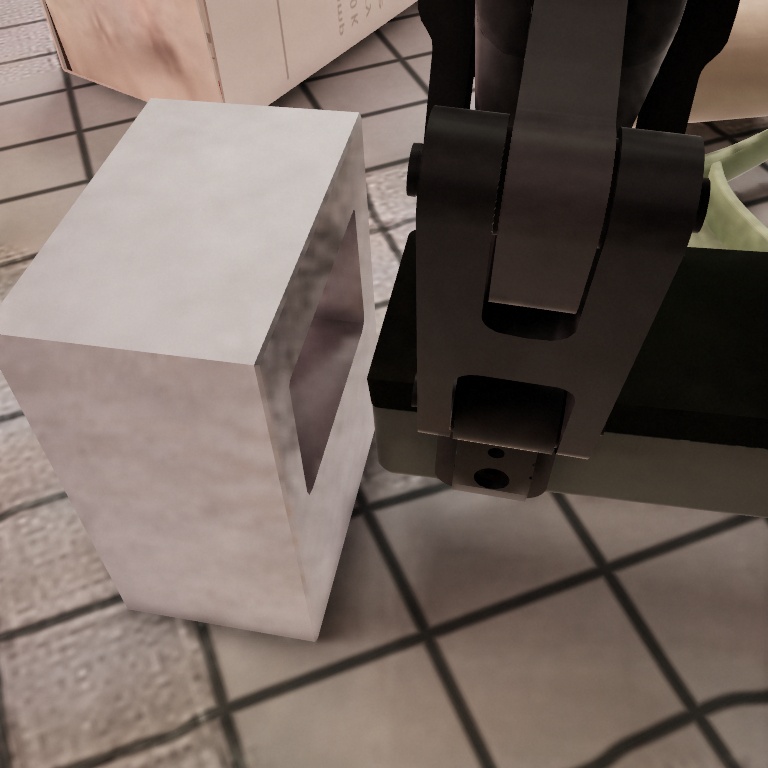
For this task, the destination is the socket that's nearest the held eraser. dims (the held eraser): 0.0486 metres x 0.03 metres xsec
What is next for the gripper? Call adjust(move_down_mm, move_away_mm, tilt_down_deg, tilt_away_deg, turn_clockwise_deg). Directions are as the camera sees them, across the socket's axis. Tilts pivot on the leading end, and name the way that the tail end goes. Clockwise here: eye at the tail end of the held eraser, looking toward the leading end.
adjust(2.1, -10.1, 1, 1, 1)
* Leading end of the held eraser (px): (391, 346)
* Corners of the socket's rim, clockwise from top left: (355, 205), (364, 323), (308, 500), (287, 386)
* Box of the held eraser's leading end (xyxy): [362, 227, 414, 471]
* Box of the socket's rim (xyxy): [287, 205, 364, 500]
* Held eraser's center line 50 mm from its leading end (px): (624, 368)
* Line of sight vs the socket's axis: 77°
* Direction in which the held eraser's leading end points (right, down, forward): [-0.98, -0.10, 0.19]
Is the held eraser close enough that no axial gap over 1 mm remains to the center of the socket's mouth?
No
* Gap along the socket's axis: 10.8 mm
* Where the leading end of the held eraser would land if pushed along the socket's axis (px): (344, 341)
